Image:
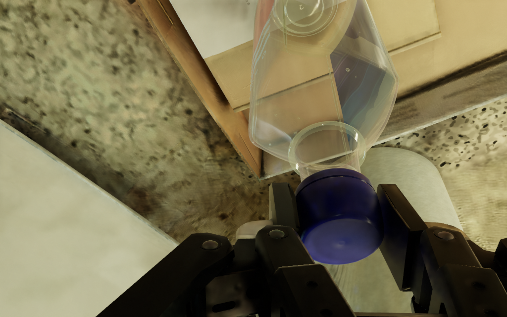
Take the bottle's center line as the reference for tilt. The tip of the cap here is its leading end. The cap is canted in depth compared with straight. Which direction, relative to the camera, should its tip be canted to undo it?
Away from the camera
